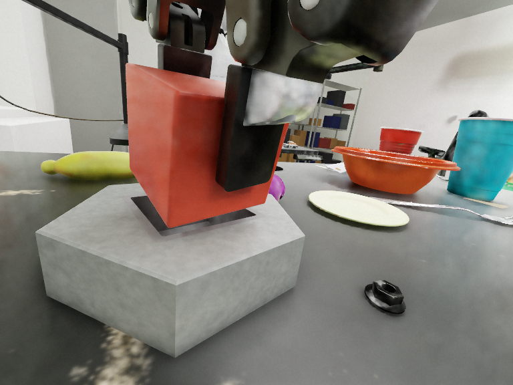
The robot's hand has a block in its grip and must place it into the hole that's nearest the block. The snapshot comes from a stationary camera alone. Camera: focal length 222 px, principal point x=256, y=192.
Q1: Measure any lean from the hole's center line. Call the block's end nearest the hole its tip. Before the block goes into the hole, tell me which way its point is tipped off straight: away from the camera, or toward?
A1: Away
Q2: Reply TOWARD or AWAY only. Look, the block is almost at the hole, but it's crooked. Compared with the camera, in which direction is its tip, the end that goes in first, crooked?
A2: AWAY
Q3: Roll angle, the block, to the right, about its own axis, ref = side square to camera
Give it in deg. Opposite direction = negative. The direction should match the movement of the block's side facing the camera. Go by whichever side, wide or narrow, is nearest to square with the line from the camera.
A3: 30
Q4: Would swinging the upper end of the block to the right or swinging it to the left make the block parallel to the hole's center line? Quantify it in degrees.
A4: left, 4°
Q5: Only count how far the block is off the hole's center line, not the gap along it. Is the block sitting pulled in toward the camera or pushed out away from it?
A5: Pulled in toward the camera, 10.4 mm.
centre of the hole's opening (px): x=192, y=206
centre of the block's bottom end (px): x=198, y=186
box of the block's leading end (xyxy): [129, 162, 265, 230]
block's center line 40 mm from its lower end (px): x=209, y=96
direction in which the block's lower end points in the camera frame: [-0.23, 0.85, 0.47]
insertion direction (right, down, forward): [-0.12, 0.95, 0.29]
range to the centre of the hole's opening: 12.2 cm
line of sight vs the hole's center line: 69°
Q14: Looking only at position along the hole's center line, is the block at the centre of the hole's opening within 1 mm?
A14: no
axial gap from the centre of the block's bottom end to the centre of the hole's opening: 13.8 mm
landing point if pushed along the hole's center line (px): x=196, y=214
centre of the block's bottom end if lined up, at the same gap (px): x=193, y=180
